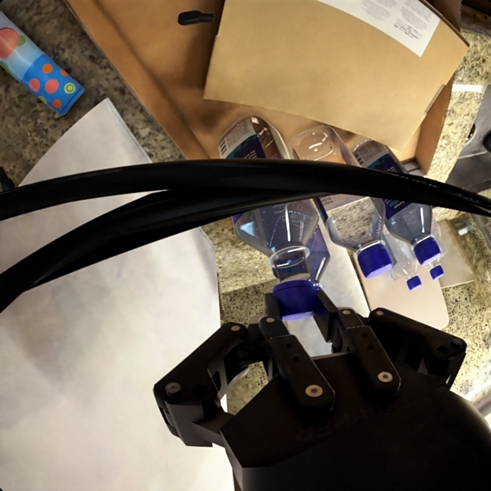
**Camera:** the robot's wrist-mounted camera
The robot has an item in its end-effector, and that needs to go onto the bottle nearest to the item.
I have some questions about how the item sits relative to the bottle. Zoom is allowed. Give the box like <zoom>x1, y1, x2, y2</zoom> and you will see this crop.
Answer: <zoom>250, 240, 350, 340</zoom>
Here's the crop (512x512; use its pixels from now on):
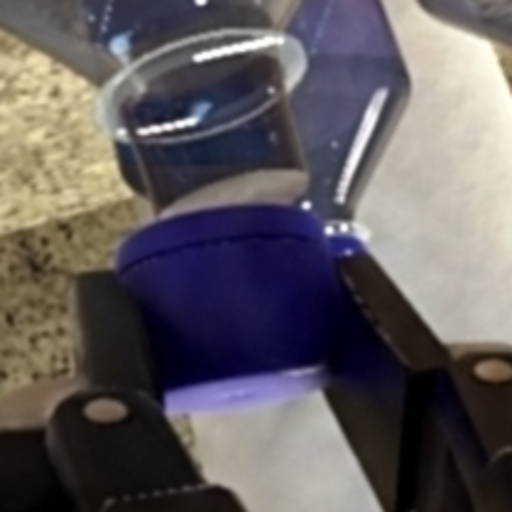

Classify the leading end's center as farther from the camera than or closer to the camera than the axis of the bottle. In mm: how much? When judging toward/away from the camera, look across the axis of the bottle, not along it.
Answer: Closer, 6.2 mm

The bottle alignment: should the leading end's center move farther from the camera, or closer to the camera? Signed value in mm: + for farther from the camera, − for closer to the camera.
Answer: 6.2

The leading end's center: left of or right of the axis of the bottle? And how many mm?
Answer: Left, 3.4 mm

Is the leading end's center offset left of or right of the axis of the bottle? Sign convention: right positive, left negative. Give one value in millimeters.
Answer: -3.4

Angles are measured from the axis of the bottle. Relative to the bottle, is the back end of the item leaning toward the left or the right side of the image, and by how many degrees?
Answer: Toward the left side, 8 degrees

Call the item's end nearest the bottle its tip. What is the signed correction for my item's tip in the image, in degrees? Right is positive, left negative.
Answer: -8°

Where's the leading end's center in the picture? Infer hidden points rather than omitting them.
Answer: (218, 238)

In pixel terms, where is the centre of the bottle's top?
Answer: (234, 204)

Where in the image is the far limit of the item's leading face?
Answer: (227, 265)

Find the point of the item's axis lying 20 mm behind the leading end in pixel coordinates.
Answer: (236, 381)

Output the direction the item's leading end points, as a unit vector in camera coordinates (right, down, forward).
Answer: [-0.06, -0.88, 0.46]

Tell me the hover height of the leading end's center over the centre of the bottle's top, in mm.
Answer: 6.0 mm

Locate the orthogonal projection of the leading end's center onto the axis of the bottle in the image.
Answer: (245, 243)

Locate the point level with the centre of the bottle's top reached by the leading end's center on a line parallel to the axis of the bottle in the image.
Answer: (207, 198)
